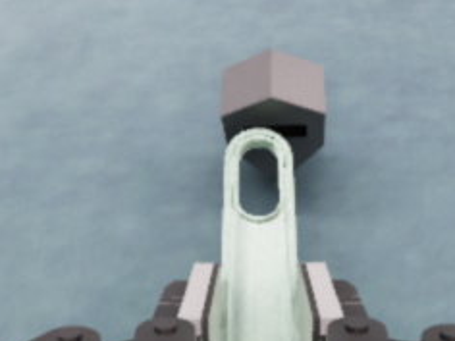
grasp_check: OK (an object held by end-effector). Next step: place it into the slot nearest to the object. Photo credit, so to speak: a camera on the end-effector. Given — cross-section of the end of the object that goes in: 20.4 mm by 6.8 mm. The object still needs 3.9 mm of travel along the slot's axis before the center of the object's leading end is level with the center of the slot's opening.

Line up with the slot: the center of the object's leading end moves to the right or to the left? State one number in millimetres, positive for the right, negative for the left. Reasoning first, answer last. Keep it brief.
Leading end at [258, 132], slot at [274, 131]
Gap along the axis ≈ 3.9 mm
Pushed straight in, it lands at [258, 121]
Its miss has a component of 15.6 px to the left
Scale that way ≈ 3.12 px/mm
Offset = 15.6 / 3.12 = 5.0 mm
Final answer: 5.0
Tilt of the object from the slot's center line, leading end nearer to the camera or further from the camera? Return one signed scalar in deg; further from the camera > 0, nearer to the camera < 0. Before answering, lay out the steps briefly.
If it were straight, the object would be seen about 57° from end-on
It's seen about 61° from end-on
Its back end leans 61 - 57 = 4° further from the camera, so its leading end points nearer to the camera
Final answer: -4
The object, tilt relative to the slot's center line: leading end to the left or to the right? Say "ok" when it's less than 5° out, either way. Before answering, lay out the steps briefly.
Leading end at [258, 132]
50 mm back along its center line: [259, 289]
If it were straight, that would be at [256, 286]
The difference has a component of 3.3 px to the right
At about 3.63 px/mm, that's 3.3 / 3.63 = 0.9 mm
Its back end leans asin(0.9 / 50) = 1° that way, so its leading end points to the left
Final answer: ok
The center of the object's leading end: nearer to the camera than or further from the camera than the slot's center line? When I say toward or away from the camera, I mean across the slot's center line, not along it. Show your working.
Leading end at [258, 132], slot at [274, 131]
Gap along the axis ≈ 3.9 mm
Pushed straight in, it lands at [258, 121]
Its miss has a component of 9.7 px nearer to the camera
Scale that way ≈ 1.71 px/mm
Offset = 9.7 / 1.71 = 5.7 mm
Final answer: nearer
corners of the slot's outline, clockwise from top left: [240, 126], [306, 124], [306, 137], [243, 138]
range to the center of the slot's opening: 19.1 cm
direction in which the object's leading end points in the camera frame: [-0.01, -0.88, 0.48]
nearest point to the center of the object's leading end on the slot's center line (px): [274, 142]
